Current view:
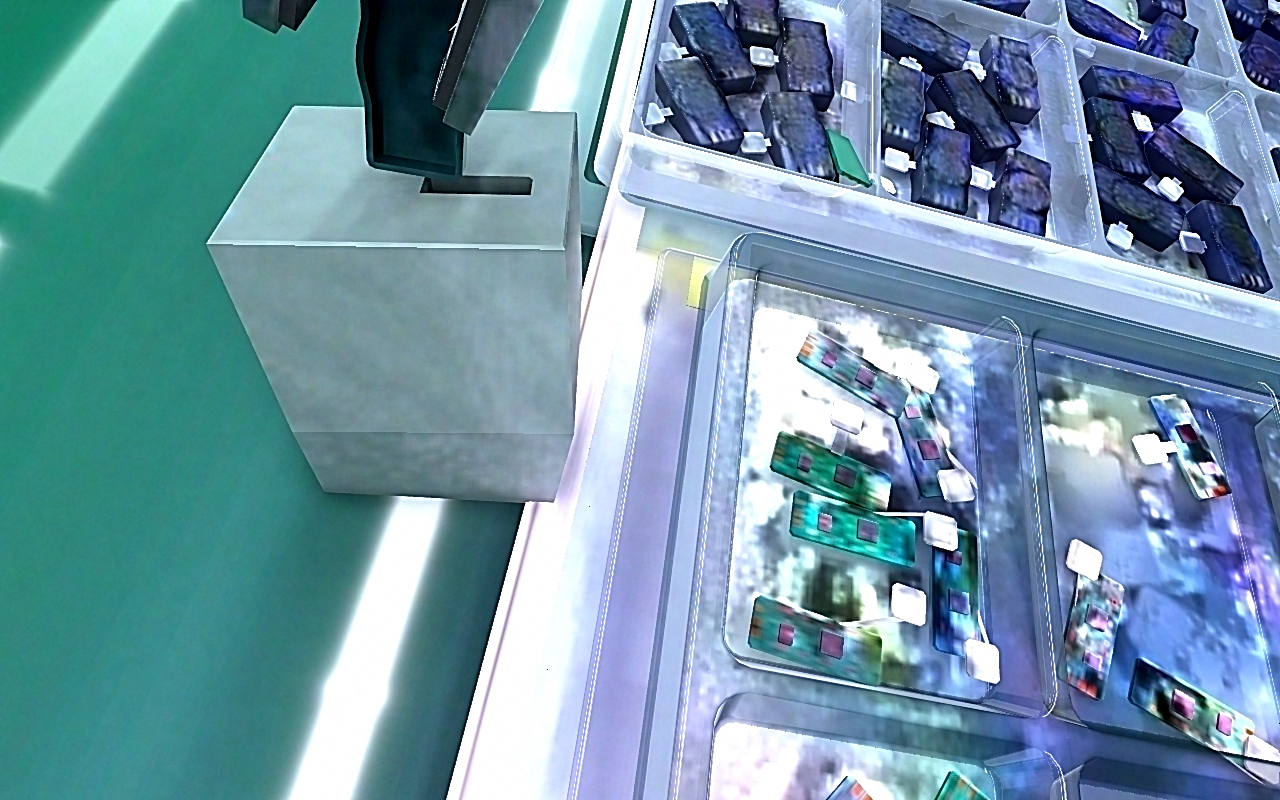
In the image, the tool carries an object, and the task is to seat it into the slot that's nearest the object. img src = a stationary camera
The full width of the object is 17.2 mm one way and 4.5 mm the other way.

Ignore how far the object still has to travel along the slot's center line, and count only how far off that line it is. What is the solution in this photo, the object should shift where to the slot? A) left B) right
B

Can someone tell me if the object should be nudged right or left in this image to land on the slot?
It should be nudged right.

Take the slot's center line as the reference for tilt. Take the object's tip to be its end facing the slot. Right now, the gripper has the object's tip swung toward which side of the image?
Left

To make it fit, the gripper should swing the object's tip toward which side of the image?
Right

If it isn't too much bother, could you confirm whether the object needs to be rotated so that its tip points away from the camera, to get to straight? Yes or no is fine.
Yes

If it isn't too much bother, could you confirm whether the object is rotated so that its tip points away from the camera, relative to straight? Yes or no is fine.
No

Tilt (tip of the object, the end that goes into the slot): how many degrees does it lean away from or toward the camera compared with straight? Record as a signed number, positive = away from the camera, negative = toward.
-4.3°
